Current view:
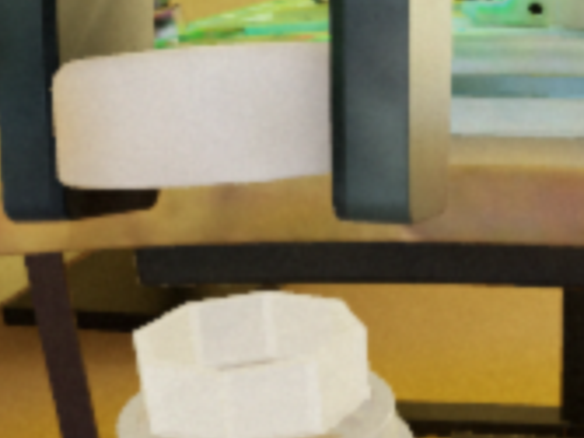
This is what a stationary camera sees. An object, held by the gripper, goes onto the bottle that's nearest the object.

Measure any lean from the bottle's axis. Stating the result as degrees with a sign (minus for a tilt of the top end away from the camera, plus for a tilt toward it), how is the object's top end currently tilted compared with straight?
-4.6°
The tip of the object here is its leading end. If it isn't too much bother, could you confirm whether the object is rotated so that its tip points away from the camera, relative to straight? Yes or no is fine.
No
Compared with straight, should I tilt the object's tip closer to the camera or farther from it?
Farther from the camera.
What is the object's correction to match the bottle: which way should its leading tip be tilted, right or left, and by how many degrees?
Right, 2.6 degrees
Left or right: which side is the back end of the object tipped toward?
Right
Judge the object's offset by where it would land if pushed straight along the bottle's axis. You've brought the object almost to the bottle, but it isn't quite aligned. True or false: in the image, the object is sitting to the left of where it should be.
True
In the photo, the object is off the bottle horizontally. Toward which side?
The left side
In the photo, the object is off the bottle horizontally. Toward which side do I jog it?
The right side
